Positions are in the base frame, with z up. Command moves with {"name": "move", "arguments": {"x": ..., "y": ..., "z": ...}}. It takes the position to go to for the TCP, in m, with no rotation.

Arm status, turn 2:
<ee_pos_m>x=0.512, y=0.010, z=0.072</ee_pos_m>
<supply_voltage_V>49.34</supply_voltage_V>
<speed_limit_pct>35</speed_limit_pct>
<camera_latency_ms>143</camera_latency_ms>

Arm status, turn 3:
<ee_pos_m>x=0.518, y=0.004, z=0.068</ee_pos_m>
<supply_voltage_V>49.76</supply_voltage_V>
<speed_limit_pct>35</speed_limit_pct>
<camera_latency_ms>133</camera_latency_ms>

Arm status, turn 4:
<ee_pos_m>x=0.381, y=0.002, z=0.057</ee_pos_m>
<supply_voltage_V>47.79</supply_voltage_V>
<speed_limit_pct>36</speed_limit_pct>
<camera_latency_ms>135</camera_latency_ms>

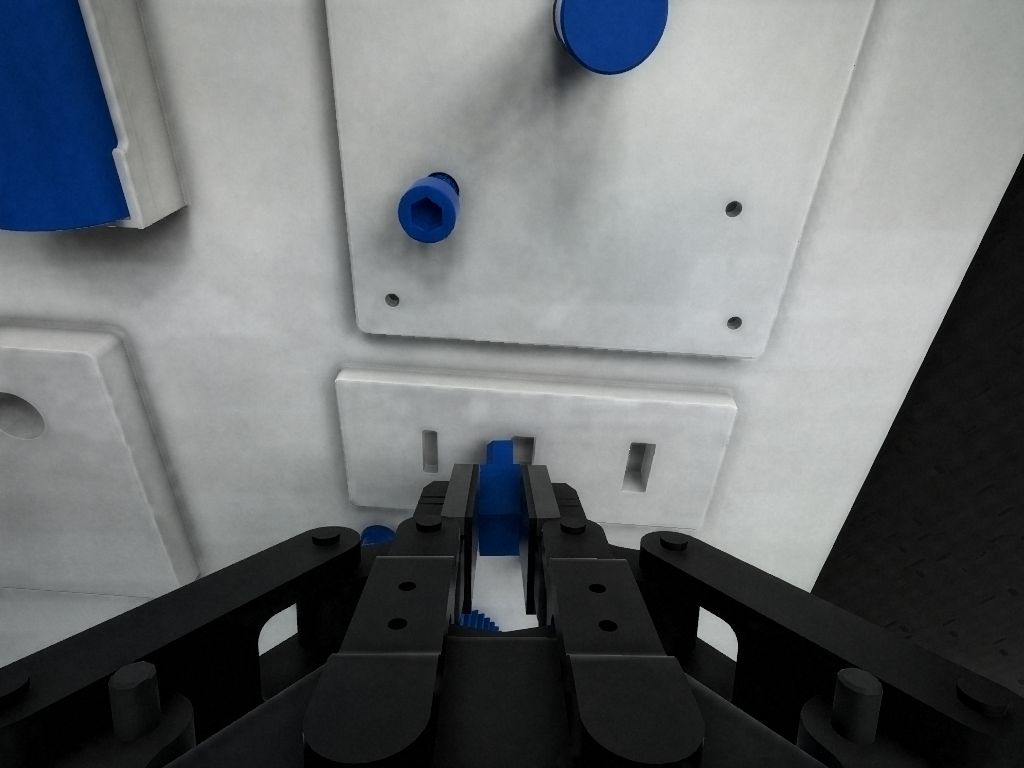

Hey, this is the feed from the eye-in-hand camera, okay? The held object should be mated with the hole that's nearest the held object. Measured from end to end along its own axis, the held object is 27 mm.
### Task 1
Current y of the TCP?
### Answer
0.002
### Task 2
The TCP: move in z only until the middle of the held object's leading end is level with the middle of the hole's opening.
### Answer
{"name": "move", "arguments": {"x": 0.381, "y": 0.002, "z": 0.054}}
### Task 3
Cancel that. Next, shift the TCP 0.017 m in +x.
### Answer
{"name": "move", "arguments": {"x": 0.398, "y": 0.002, "z": 0.057}}
